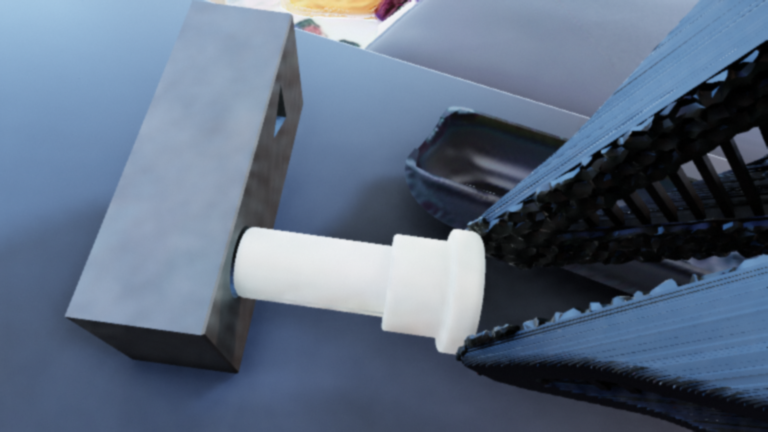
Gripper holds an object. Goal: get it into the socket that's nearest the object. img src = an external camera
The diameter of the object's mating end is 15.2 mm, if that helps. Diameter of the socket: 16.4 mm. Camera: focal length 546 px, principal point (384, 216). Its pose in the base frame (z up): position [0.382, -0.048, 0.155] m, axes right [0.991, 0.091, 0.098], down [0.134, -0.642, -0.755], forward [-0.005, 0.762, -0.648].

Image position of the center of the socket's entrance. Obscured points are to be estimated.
(241, 261)
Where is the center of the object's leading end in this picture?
(243, 261)
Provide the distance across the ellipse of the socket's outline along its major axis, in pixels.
73 px
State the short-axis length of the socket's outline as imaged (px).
18 px
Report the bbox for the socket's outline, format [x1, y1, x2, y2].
[230, 225, 251, 297]
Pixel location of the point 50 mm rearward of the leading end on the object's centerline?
(470, 293)
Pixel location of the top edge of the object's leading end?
(249, 226)
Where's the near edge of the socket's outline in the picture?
(231, 260)
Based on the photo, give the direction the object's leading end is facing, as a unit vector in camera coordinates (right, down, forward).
[-0.99, -0.14, 0.00]
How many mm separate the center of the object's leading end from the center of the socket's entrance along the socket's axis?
1.7 mm
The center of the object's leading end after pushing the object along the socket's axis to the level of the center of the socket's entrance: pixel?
(235, 260)
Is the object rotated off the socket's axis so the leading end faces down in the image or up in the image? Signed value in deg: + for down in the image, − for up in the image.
0
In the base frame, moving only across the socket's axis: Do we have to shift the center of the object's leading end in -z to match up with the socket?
Yes
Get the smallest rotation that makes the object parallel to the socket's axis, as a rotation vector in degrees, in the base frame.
[0, 0, 0]
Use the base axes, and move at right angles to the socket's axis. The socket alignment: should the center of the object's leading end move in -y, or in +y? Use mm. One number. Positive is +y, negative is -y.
3.7
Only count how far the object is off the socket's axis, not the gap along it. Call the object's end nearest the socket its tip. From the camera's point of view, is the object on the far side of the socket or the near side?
The near side
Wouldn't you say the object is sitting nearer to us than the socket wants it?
Yes
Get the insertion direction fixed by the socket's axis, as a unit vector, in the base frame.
[-1.00, 0.00, 0.00]
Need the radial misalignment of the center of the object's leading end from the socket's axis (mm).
5.5 mm
